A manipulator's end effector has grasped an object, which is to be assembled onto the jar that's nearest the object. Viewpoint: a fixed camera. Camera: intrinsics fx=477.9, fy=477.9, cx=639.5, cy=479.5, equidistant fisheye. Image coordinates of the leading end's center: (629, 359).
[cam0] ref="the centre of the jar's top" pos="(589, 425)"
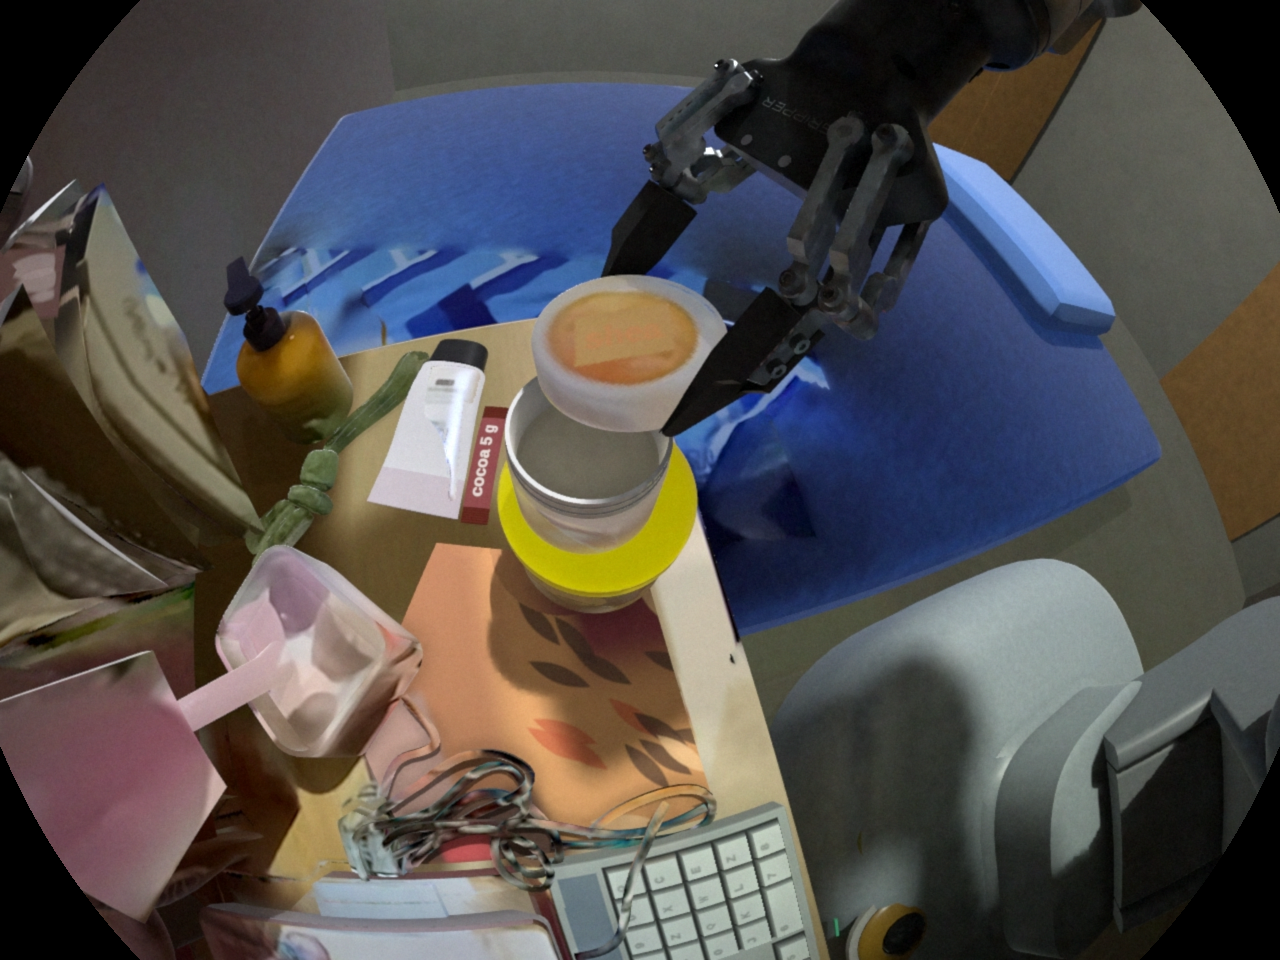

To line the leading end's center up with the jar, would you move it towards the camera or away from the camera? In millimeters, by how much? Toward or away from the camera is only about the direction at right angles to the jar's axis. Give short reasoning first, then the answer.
Leading end at (629, 359), jar at (589, 425)
Gap along the axis ≈ 11.4 mm
Pushed straight on, it lands at (626, 378)
Its miss has a component of 50.9 px away from the camera
Scale that way ≈ 2.15 px/mm
Offset = 50.9 / 2.15 = 23.7 mm
Answer: Towards, 23.7 mm
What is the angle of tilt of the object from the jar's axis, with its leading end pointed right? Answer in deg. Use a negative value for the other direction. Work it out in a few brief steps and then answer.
Leading end at (629, 359)
10 mm back along its center line: (629, 339)
If it were straight, that would be at (632, 341)
The difference has a component of 3.2 px left
At about 2.82 px/mm, that's 3.2 / 2.82 = 1.1 mm
Its tail end leans asin(1.1 / 10) = 6° that way, so its leading end points right
Answer: +6
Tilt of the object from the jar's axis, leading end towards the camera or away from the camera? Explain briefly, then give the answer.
If it were straight, the object would be seen about 41° from end-on
It's seen about 46° from end-on
Its tail end leans 46 - 41 = 5° away from the camera, so its leading end points towards the camera
Answer: Towards
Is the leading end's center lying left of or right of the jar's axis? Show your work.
Leading end at (629, 359), jar at (589, 425)
Gap along the axis ≈ 11.4 mm
Pushed straight on, it lands at (626, 378)
Its miss has a component of 31.4 px right
Scale that way ≈ 2.66 px/mm
Offset = 31.4 / 2.66 = 11.8 mm
Answer: Right
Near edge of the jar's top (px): (579, 504)
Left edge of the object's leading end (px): (538, 357)
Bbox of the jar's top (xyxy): [505, 360, 673, 504]
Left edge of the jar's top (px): (506, 417)
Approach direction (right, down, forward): [-0.12, 0.44, 0.89]
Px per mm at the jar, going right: 2.8
